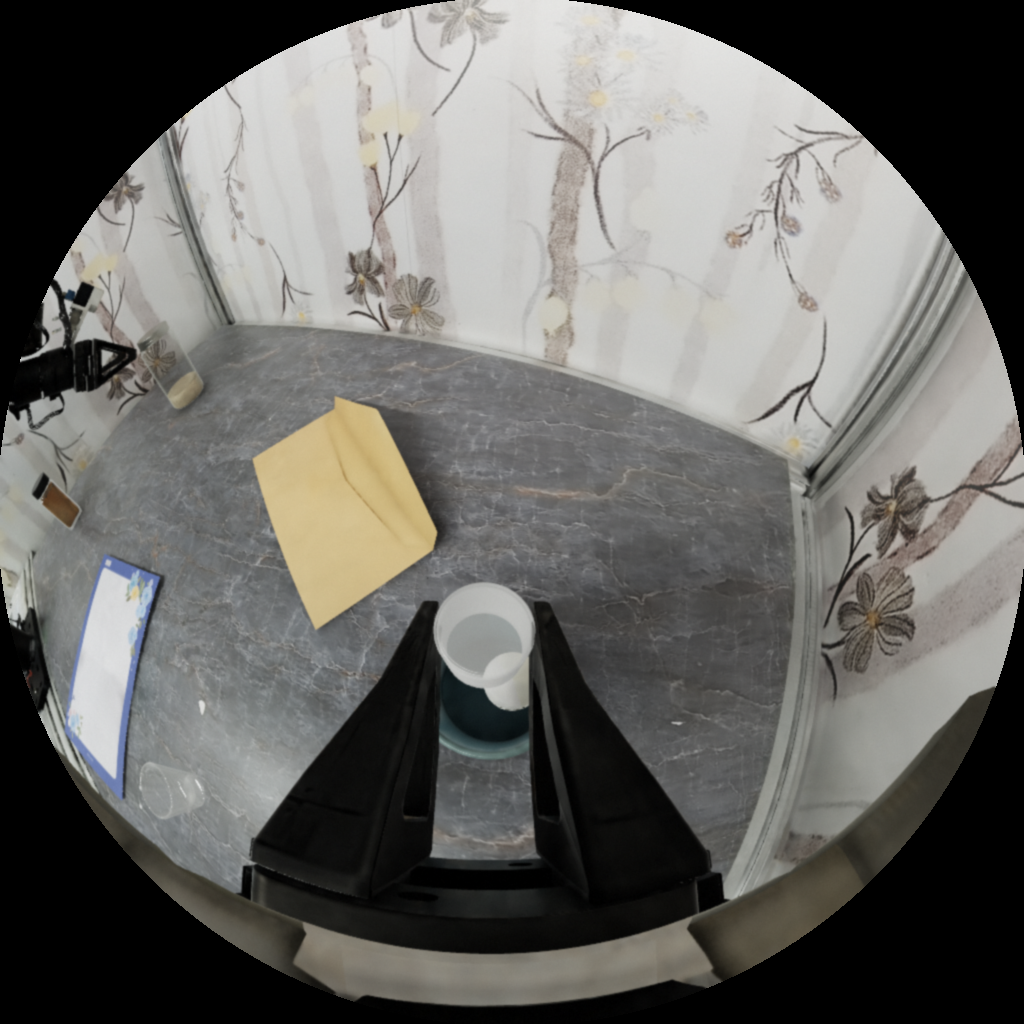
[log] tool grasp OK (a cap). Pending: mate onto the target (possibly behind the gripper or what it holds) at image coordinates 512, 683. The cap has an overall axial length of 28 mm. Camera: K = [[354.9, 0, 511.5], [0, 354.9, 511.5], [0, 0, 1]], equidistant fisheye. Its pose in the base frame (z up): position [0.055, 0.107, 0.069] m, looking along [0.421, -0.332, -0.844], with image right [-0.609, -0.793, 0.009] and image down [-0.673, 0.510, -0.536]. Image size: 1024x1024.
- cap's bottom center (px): [484, 649]
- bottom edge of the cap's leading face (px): [483, 688]
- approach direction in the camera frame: [-0.01, 0.54, 0.84]
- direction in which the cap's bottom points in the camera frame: [-0.07, 0.54, 0.84]
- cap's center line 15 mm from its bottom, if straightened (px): [480, 639]
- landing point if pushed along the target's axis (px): [488, 661]
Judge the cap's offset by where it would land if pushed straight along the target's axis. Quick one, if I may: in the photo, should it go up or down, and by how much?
Down, 9 mm
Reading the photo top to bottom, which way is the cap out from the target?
Toward the top
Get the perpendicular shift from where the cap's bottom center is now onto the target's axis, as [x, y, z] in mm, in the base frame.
[-12.4, -1.9, 0.0]
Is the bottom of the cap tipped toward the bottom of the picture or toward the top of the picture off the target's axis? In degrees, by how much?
0°
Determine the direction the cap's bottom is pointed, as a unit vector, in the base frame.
[0.03, 0.06, -1.00]
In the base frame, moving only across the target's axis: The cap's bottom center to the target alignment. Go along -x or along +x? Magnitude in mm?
12 mm -x
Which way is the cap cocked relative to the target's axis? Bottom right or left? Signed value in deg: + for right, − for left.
-4
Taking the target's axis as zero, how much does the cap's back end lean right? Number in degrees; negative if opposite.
4
